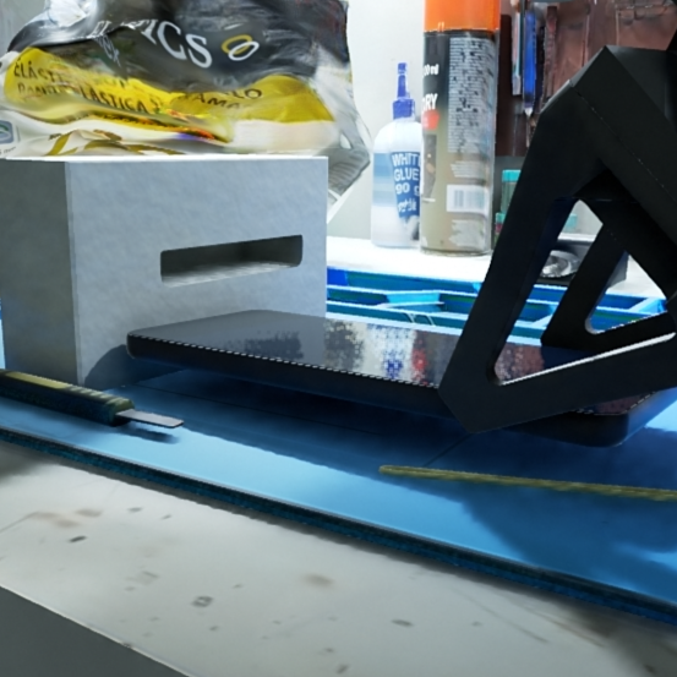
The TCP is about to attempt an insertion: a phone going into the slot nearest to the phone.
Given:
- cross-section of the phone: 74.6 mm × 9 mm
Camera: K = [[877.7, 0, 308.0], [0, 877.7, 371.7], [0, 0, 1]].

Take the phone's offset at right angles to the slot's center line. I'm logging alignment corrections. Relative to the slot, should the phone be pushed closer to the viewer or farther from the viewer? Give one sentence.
It should be pushed farther from the viewer.
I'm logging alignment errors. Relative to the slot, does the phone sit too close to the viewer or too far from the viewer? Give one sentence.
It sits too close to the viewer.
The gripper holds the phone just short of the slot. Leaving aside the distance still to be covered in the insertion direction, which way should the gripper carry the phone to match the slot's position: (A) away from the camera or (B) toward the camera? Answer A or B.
A
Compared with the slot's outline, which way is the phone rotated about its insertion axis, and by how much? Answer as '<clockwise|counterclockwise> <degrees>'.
clockwise 2
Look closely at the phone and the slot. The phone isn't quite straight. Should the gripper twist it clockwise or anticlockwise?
anticlockwise
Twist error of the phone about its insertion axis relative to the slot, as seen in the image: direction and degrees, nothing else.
clockwise 2°
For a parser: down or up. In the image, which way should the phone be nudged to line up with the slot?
up
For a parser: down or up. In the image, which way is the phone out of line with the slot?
down
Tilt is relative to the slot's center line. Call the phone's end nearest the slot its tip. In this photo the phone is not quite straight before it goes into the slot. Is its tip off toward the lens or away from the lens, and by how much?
Toward the lens, 3°
